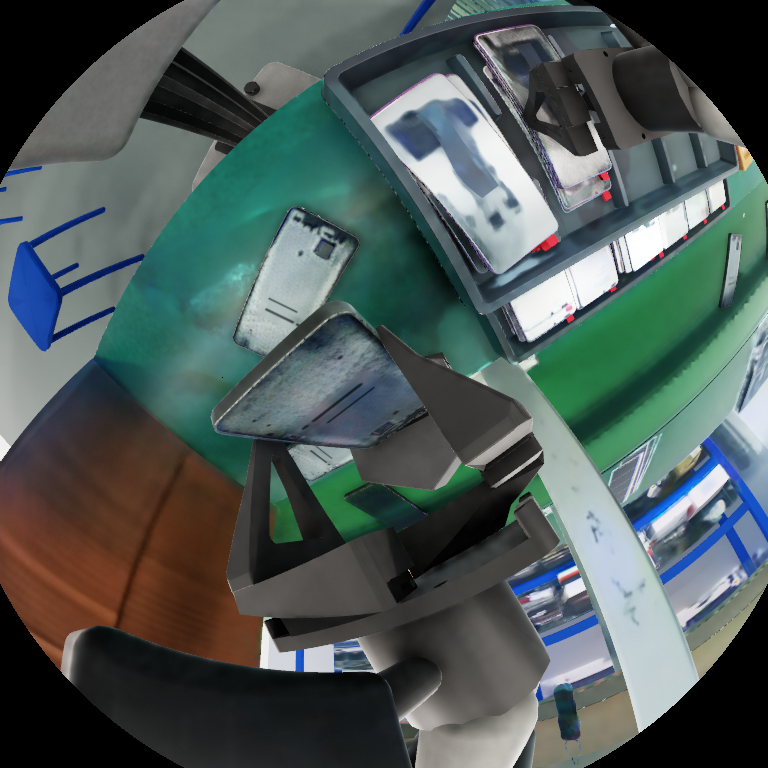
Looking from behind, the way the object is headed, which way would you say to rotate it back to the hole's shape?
Clockwise.
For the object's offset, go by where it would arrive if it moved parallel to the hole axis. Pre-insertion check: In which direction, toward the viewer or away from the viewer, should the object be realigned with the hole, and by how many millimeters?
Away from the viewer, 1.8 mm
